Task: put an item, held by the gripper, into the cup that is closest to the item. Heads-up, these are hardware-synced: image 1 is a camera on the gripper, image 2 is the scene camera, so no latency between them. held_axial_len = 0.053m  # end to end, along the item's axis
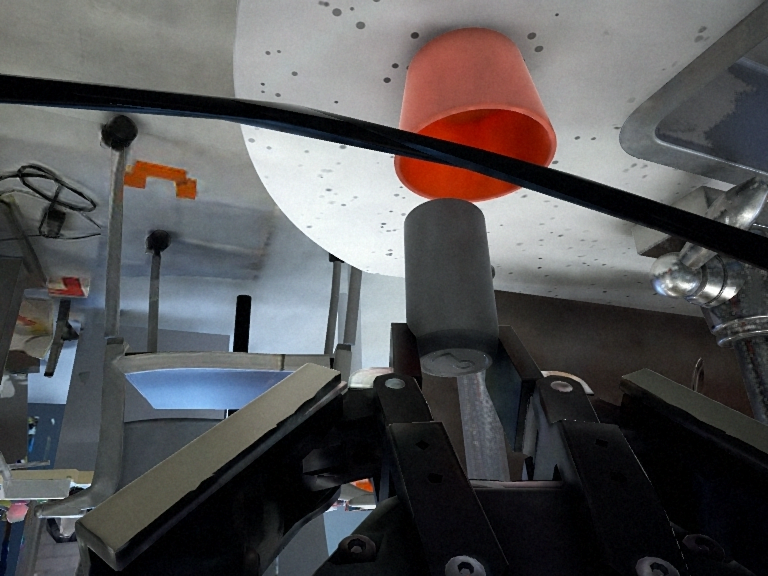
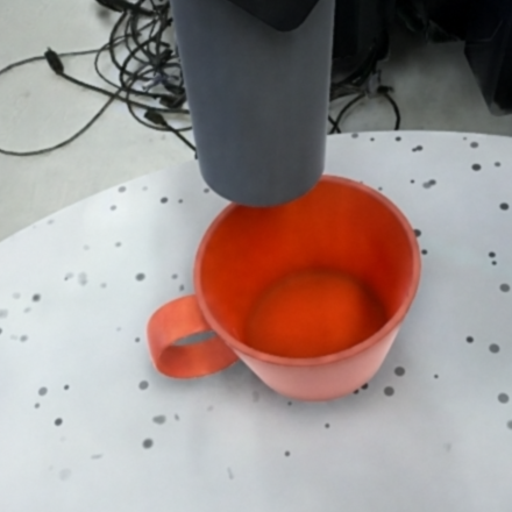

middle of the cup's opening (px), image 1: (474, 161)
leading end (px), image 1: (443, 220)
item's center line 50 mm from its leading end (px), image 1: (453, 353)
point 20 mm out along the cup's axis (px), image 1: (479, 209)
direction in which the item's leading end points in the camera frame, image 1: [0.00, -0.86, 0.51]
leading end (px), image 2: (262, 167)
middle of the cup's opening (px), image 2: (305, 261)
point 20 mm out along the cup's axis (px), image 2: (296, 208)
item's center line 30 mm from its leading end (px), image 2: (255, 35)
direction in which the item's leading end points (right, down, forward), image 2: [-0.02, 0.50, 0.87]
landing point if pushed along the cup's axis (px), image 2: (276, 230)
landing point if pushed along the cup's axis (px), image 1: (438, 166)
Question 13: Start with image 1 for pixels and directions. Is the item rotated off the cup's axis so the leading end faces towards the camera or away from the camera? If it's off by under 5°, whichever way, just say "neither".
away
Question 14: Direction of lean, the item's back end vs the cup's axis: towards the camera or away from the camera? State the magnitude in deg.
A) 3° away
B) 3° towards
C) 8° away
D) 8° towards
D
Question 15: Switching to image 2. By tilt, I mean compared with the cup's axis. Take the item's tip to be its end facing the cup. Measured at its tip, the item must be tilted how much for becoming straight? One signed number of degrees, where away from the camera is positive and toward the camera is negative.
+4°
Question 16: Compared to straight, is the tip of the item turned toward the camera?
Yes
